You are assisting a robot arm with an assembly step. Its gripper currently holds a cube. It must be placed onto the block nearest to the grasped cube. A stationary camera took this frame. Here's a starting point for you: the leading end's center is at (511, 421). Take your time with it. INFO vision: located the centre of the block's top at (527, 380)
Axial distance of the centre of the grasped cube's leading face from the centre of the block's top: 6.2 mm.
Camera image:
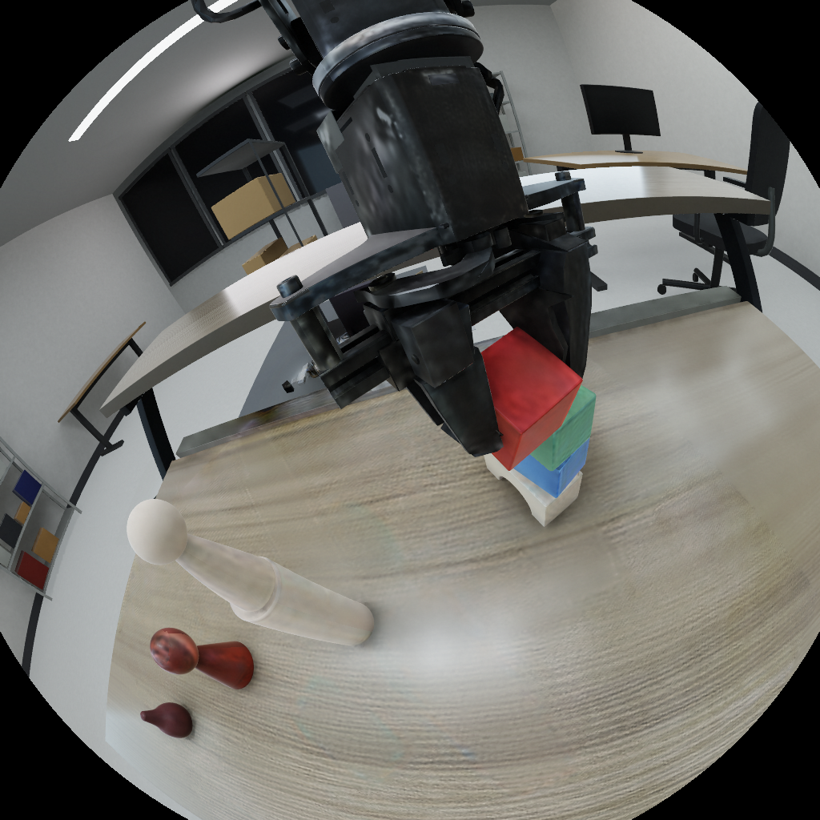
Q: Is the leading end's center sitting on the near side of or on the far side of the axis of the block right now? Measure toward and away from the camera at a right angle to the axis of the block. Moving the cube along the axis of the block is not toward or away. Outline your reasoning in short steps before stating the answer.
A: Leading end at (511, 421), block at (527, 380)
Gap along the axis ≈ 6.2 mm
Pushed straight on, it lands at (512, 431)
Its miss has a component of 48.7 px to the near side
Scale that way ≈ 1.74 px/mm
Offset = 48.7 / 1.74 = 28.0 mm
=> near side

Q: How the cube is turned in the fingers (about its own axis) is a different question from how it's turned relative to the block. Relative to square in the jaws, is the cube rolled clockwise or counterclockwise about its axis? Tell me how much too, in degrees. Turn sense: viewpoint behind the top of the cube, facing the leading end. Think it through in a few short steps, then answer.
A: Across its leading end, its midline runs from (485, 396) to (538, 447)
Square in the fingers, that would run from (486, 396) to (537, 448)
So it's rolled about 2° counterclockwise
=> 2 deg counterclockwise

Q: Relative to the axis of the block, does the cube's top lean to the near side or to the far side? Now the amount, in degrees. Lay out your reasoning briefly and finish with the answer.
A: Leading end at (511, 421)
20 mm back along its center line: (517, 391)
If it were straight, that would be at (505, 382)
The difference has a component of 8.4 px to the near side
At about 2.09 px/mm, that's 8.4 / 2.09 = 4.0 mm
Its top leans asin(4.0 / 20) = 12° that way, so its leading end points to the far side
=> 12 deg to the near side

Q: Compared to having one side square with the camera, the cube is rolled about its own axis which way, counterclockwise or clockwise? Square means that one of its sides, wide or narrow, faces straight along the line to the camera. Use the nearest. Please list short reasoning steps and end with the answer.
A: Across its leading end, its midline runs from (485, 396) to (538, 447)
Square to the camera, that would run from (474, 412) to (548, 429)
So it's rolled about 34° clockwise
=> clockwise

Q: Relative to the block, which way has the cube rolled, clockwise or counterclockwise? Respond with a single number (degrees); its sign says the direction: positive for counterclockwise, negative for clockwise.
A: 2

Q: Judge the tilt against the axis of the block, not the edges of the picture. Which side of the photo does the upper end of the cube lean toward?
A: The right.

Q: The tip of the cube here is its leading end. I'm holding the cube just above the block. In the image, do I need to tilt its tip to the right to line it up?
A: Yes
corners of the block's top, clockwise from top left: (464, 370), (506, 341), (597, 393), (553, 434)
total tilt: 16 deg
